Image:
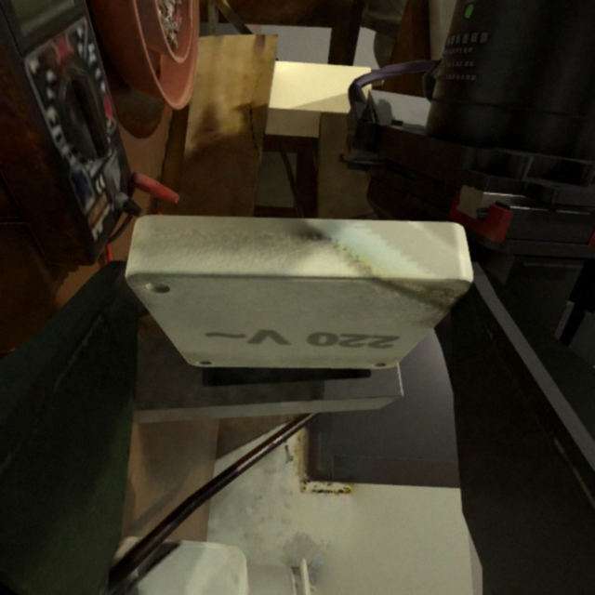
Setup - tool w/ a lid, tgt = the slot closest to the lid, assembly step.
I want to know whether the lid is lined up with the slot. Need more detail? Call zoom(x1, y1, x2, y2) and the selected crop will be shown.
zoom(110, 190, 440, 520)
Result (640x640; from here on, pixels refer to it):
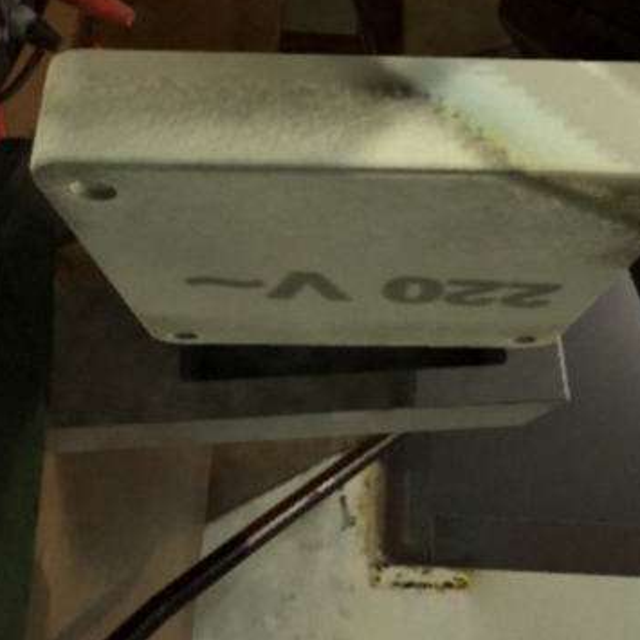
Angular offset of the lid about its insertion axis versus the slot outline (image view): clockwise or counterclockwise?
clockwise
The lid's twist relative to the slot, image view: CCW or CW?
CW
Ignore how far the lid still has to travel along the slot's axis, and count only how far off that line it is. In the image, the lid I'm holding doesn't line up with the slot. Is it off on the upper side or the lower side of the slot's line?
lower
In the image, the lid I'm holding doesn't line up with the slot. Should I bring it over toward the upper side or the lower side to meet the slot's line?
upper
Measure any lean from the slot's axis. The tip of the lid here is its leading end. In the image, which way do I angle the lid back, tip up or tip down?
Tip up
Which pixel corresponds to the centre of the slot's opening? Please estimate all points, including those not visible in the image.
[343, 338]
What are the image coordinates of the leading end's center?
[355, 310]
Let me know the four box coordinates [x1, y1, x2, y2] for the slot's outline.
[179, 296, 507, 382]
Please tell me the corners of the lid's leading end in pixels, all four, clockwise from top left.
[171, 272], [536, 278], [542, 349], [163, 344]
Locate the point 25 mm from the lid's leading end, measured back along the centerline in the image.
[359, 269]
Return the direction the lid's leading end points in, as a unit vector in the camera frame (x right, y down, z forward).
[-0.04, 0.41, 0.91]
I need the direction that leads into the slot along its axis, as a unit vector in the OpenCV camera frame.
[-0.04, 0.36, 0.93]
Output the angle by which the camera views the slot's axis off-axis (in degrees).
12
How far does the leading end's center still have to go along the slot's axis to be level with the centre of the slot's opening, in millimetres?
Hard to tell from nearly end-on: about 25 to 47 mm. A look from the side would help.
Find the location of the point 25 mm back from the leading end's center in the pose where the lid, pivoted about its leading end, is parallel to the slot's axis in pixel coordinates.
[358, 276]
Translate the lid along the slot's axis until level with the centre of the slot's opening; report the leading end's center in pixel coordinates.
[351, 350]
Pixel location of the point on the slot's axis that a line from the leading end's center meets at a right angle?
[345, 295]
